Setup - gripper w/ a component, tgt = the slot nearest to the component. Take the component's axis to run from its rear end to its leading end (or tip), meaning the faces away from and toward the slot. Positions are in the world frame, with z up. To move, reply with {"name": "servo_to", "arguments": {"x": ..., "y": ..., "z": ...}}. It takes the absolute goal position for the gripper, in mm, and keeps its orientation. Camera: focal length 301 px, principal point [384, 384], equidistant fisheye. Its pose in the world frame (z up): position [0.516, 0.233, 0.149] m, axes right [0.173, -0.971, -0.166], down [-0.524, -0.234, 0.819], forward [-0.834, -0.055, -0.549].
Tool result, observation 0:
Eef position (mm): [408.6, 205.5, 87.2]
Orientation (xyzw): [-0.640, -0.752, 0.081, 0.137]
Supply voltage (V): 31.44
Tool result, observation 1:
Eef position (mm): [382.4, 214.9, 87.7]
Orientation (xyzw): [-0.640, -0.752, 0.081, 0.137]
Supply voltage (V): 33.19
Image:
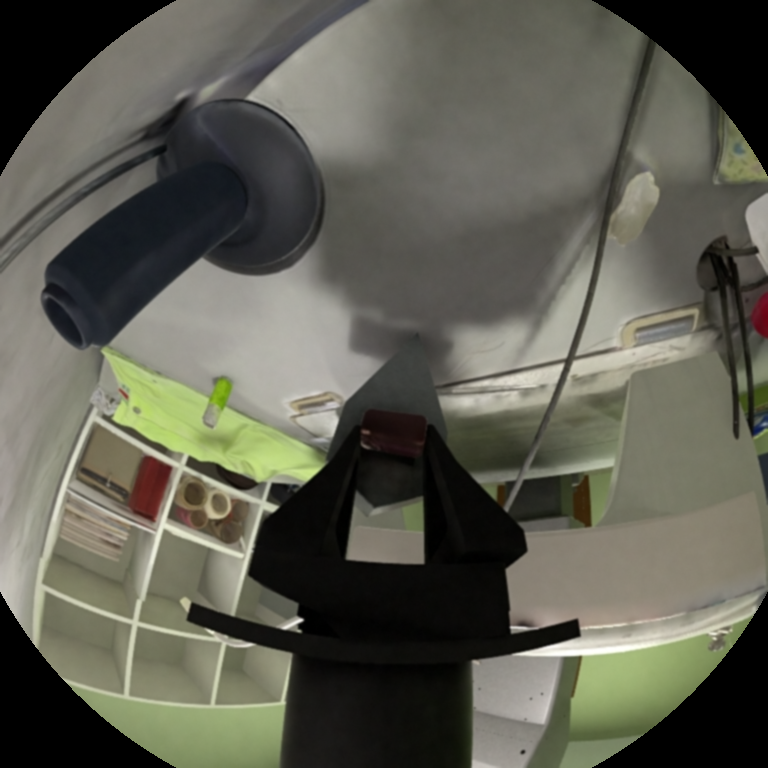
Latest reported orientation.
[-0.640, -0.752, 0.081, 0.137]

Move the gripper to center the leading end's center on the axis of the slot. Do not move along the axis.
{"name": "servo_to", "arguments": {"x": 382.4, "y": 215.0, "z": 88.0}}
